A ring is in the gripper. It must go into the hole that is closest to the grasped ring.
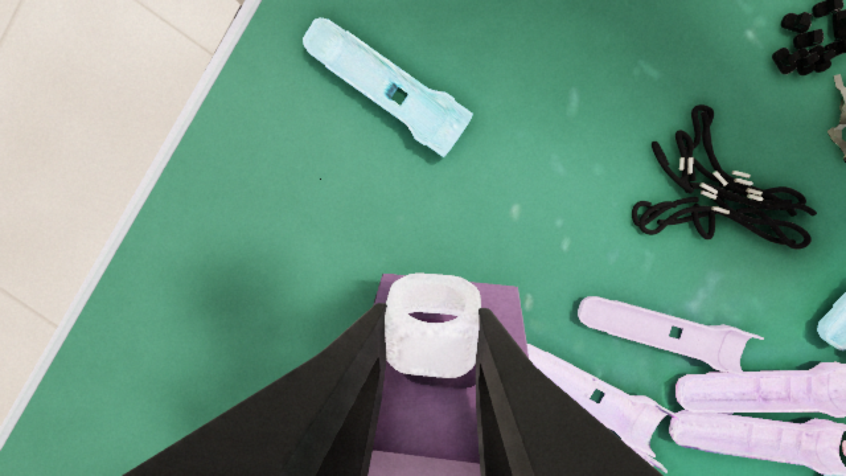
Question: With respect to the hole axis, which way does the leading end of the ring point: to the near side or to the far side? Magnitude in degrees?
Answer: Near side, 0.4°
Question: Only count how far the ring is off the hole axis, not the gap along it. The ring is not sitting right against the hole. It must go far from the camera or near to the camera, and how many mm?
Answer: Far from the camera, by 9.7 mm.
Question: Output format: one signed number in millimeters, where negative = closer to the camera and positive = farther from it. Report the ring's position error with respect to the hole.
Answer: -9.7
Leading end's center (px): (431, 340)
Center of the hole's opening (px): (442, 350)
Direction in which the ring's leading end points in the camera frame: [-0.02, 0.85, 0.52]
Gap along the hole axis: 14.2 mm
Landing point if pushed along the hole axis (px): (429, 372)
